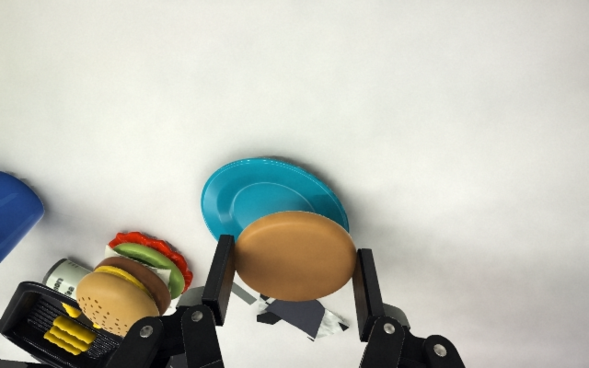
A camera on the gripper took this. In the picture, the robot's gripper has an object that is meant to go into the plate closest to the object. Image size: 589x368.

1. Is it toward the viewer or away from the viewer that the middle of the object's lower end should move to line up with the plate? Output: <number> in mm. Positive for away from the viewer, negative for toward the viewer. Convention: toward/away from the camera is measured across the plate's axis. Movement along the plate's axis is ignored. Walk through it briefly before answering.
Leading end at (295, 252), plate at (271, 225)
Gap along the axis ≈ 28.5 mm
Pushed straight in, it lands at (305, 218)
Its miss has a component of 17.8 px toward the viewer
Scale that way ≈ 1.11 px/mm
Offset = 17.8 / 1.11 = 16.0 mm
Answer: 16.0
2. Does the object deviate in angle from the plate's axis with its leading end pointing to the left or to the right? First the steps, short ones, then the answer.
Leading end at (295, 252)
10 mm back along its center line: (294, 267)
If it were straight, that would be at (290, 267)
The difference has a component of 3.8 px to the right
At about 1.91 px/mm, that's 3.8 / 1.91 = 2.0 mm
Its rear end leans asin(2.0 / 10) = 12° that way, so its leading end points to the left
Answer: Left
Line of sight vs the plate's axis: 47 degrees
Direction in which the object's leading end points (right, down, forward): [0.02, -0.59, 0.81]
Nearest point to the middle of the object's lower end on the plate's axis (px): (257, 258)
